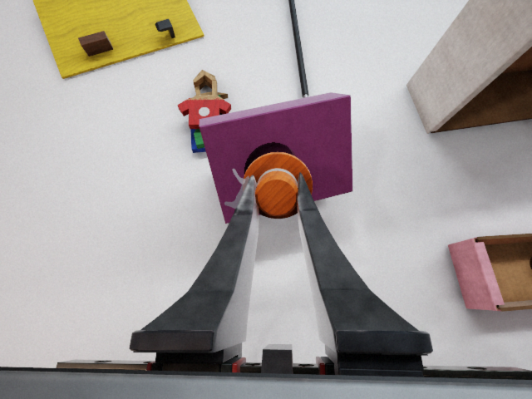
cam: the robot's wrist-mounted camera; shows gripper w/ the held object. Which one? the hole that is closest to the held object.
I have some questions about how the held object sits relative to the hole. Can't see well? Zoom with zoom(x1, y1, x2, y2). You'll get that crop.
zoom(210, 110, 360, 260)
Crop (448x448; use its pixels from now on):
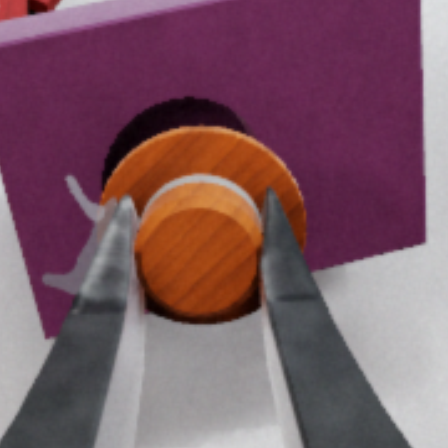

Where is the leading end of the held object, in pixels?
(201, 226)

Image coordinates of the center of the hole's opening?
(184, 180)

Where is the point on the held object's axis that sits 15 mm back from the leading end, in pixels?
(199, 259)

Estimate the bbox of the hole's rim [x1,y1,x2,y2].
[102, 97, 263, 256]

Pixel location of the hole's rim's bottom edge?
(184, 256)

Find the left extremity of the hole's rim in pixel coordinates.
(102, 186)

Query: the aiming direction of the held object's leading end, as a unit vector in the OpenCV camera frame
[0.06, -0.40, 0.92]

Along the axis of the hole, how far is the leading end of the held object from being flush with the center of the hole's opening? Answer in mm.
39 mm

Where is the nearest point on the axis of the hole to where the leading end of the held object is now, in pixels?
(235, 247)

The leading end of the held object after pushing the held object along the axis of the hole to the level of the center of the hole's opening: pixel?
(156, 162)

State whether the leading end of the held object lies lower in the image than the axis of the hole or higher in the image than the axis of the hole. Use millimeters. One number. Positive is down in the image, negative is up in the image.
-5

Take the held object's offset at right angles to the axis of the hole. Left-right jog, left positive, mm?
-6 mm

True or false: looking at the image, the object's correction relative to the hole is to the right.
True

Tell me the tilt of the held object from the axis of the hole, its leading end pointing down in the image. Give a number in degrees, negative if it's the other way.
+1.2

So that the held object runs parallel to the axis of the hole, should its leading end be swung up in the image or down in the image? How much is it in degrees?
up, 1.2°

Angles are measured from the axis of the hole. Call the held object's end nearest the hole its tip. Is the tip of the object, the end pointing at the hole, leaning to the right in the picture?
Yes

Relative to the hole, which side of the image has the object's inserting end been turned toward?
Right

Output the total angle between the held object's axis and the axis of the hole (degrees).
15.8°
